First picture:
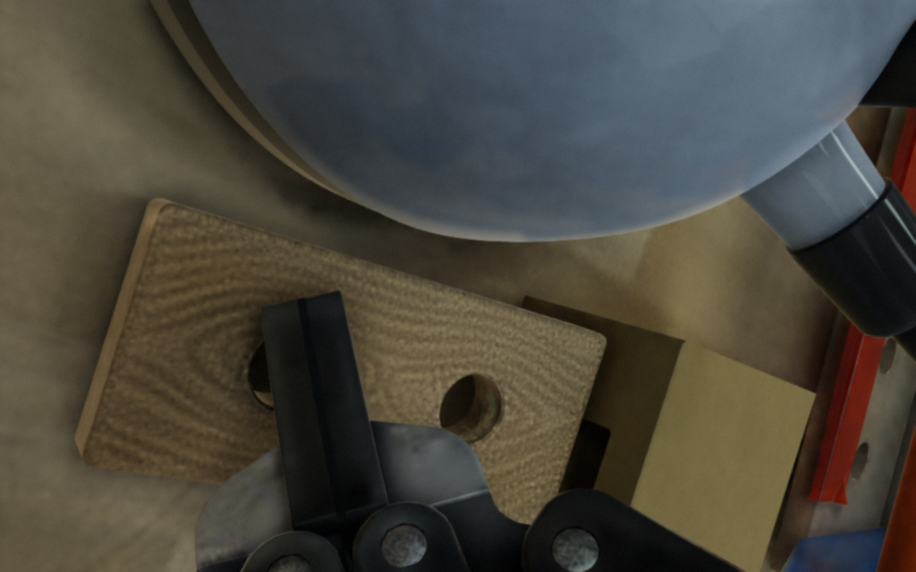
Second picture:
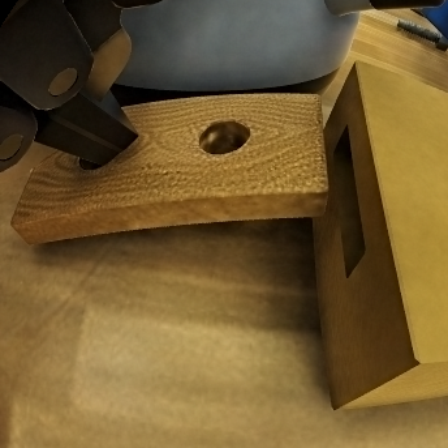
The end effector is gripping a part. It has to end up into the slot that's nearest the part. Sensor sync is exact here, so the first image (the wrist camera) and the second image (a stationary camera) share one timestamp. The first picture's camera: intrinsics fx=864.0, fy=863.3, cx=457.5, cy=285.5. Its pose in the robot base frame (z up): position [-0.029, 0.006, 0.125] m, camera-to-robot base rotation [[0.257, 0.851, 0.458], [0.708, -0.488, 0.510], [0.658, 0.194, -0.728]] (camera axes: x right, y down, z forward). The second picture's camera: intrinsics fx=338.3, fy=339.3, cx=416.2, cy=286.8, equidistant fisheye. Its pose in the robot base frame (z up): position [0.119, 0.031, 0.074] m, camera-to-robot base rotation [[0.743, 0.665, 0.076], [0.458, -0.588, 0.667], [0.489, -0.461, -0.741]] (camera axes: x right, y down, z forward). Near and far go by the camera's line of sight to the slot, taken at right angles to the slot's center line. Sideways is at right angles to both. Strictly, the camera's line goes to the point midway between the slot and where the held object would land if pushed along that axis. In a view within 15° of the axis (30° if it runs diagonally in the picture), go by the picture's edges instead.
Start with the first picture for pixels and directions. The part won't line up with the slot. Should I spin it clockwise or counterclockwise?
Spin it 2° counterclockwise.

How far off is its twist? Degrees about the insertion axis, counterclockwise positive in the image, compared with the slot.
-2

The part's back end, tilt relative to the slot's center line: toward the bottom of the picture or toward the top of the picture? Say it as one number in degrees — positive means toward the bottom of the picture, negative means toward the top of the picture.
0

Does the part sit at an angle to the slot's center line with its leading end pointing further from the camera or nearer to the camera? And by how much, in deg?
Nearer, 11°

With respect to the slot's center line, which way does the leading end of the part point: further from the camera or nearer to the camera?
Nearer

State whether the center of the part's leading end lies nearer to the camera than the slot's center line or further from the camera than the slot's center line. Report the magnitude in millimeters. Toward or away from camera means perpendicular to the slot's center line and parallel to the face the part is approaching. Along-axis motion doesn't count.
Nearer, 1 mm

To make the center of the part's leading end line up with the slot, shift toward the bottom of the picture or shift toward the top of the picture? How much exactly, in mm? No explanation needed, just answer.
Down, 18 mm

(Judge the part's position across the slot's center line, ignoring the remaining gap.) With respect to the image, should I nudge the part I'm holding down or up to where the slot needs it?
down

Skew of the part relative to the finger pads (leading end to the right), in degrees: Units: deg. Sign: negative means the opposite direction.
+52
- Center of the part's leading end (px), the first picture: [563, 425]
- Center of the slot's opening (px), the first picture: [559, 517]
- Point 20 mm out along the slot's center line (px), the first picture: [494, 510]
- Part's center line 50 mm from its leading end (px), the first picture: [348, 378]
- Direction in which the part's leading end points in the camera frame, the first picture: [0.81, 0.25, 0.53]
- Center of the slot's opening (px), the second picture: [345, 191]
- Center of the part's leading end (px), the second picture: [322, 148]
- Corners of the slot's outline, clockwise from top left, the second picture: [347, 122], [366, 251], [346, 280], [333, 152]
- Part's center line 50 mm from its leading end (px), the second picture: [145, 158]
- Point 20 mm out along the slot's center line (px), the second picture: [262, 179]
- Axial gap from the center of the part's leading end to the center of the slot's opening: 4 mm
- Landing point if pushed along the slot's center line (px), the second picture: [336, 151]
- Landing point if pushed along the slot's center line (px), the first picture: [576, 428]

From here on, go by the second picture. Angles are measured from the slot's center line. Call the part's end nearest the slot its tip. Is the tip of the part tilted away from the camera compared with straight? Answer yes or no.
no

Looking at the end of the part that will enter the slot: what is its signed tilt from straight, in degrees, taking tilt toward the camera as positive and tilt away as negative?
6°
